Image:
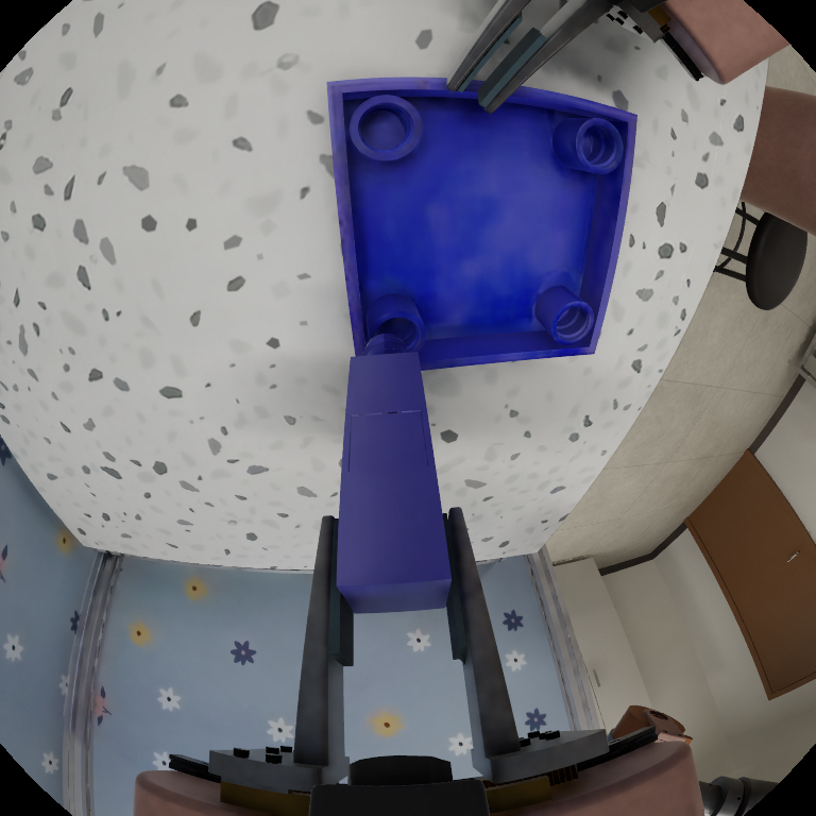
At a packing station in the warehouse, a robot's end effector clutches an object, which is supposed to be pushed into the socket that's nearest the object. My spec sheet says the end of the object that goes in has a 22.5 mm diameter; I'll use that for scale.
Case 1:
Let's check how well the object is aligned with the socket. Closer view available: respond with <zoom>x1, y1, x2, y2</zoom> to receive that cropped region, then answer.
<zoom>250, 240, 460, 450</zoom>
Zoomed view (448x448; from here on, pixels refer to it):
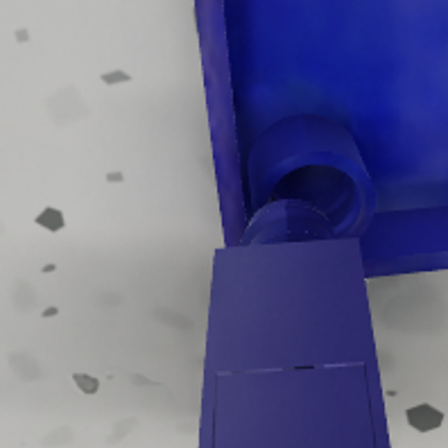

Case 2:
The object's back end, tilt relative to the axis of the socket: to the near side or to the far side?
Far side

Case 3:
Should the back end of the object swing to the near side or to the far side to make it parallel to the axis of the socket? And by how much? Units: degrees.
Near side, 2°

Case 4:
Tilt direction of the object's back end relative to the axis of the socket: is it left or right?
Left

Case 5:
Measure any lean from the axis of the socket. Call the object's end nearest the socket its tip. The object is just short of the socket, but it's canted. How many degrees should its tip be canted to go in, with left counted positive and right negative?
+5°

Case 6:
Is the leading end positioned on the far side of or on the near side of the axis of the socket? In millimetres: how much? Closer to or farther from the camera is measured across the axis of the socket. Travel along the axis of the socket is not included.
Near side, 4.1 mm
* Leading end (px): (289, 233)
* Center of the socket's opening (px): (314, 206)
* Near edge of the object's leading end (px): (280, 198)
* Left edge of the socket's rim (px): (268, 217)
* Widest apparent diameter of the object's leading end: 84 px
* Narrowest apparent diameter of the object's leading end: 69 px
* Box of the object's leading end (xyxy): [247, 197, 331, 267]
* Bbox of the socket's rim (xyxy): [266, 163, 361, 246]
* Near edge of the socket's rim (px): (305, 165)
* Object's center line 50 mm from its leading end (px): (294, 378)
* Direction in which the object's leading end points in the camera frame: [-0.07, -0.68, 0.73]
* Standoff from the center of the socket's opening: 16.9 mm
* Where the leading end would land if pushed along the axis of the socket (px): (283, 200)
